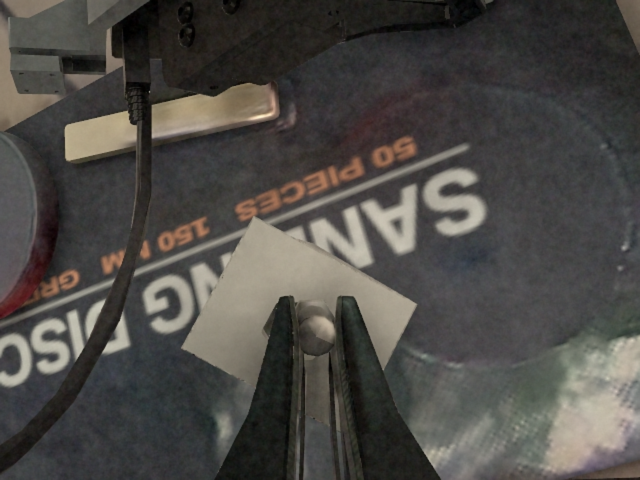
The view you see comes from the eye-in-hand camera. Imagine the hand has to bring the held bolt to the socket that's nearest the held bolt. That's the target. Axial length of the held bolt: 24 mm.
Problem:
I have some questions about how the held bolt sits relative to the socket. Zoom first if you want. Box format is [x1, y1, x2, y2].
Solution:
[200, 230, 380, 410]
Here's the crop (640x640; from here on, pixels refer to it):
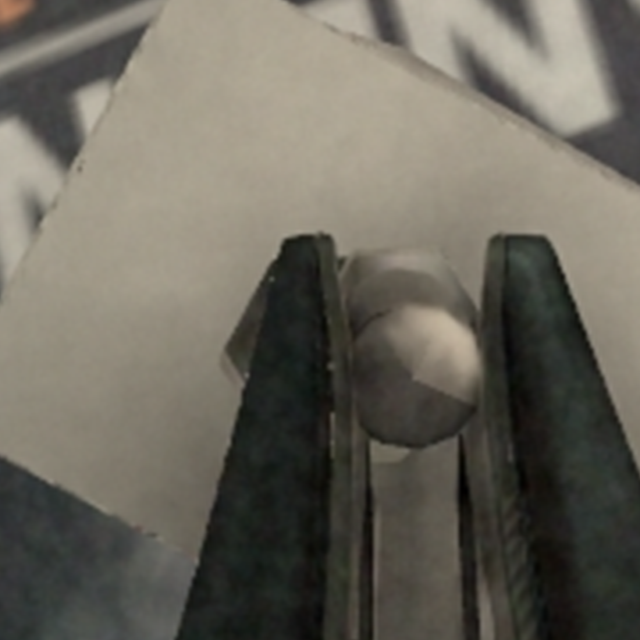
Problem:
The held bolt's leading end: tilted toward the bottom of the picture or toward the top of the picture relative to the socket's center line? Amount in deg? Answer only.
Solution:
5 degrees up
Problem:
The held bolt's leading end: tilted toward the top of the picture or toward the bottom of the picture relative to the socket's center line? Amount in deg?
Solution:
5 degrees up
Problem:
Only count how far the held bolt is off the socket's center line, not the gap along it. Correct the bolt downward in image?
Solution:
Yes
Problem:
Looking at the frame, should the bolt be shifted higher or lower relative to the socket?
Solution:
Lower
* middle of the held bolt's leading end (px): [396, 317]
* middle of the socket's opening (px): [337, 359]
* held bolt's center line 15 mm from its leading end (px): [408, 355]
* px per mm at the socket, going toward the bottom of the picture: 13.7
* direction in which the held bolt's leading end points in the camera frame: [-0.07, -0.03, 1.00]
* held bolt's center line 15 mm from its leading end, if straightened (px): [408, 332]
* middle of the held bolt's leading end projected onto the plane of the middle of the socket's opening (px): [391, 311]
